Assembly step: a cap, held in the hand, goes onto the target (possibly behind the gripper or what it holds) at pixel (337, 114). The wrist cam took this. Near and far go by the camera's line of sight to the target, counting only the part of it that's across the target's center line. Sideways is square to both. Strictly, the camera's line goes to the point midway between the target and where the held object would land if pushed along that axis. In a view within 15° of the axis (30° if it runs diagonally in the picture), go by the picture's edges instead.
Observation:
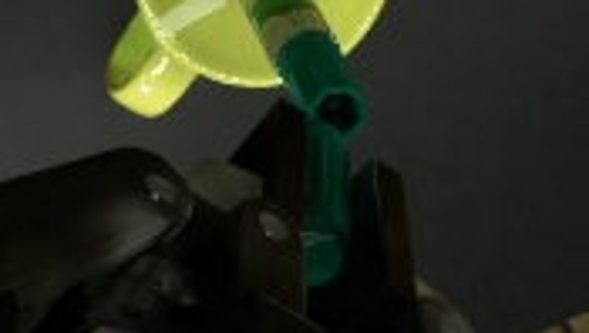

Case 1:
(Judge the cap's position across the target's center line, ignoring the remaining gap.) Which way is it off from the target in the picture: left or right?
Left
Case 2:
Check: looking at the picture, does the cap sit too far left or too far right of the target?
Too far left
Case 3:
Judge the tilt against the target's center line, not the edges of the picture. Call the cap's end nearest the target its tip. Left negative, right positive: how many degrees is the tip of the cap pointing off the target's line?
12°
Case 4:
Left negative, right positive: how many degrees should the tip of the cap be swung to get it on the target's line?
-12°
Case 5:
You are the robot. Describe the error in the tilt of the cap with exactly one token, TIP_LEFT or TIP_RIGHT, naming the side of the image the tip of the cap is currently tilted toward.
TIP_RIGHT
